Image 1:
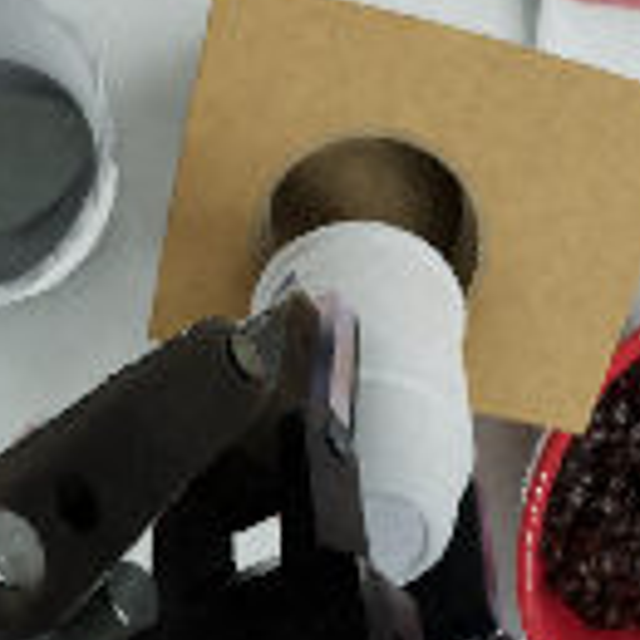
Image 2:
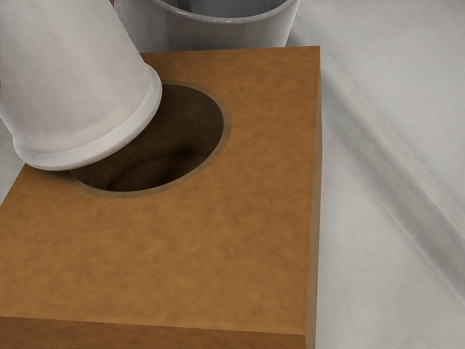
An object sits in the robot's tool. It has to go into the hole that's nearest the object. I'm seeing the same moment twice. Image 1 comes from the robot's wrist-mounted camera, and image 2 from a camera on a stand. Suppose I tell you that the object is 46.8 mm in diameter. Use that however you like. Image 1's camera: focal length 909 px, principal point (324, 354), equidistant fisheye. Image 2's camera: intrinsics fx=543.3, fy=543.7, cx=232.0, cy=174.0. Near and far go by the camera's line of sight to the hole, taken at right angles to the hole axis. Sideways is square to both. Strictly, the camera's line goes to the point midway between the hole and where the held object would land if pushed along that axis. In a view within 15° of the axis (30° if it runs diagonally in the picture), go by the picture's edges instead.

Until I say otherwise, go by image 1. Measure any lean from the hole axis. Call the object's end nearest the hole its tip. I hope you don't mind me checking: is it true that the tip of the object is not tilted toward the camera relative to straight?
No

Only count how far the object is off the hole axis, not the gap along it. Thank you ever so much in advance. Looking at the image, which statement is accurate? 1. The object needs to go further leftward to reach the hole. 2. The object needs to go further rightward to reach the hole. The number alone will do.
2

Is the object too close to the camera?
No.
